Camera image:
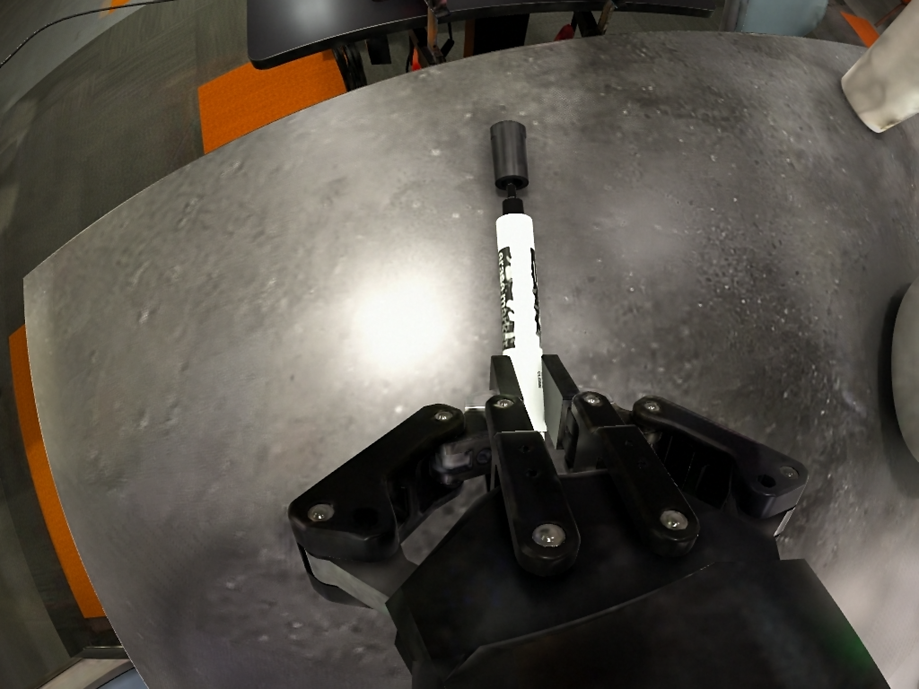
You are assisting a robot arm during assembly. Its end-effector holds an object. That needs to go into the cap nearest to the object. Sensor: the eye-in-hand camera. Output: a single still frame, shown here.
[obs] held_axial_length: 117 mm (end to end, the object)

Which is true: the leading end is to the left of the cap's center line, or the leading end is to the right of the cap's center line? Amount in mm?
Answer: 1 mm left

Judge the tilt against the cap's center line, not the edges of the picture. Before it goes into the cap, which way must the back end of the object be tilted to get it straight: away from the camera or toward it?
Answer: The back end must be tilted 5° away from the camera.

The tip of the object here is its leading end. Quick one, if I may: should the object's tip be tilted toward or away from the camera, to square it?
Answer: Toward

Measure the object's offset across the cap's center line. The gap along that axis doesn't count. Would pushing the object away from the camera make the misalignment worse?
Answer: No

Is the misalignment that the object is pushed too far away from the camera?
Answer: No

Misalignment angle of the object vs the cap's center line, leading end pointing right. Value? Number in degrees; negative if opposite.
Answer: -1
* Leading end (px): [510, 182]
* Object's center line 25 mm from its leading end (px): [514, 230]
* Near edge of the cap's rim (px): [511, 178]
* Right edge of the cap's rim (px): [523, 182]
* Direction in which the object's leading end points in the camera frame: [-0.02, -0.98, 0.21]
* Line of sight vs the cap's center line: 62°
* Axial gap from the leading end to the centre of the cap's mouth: 3 mm
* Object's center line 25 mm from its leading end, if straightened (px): [514, 232]
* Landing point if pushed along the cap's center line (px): [510, 178]
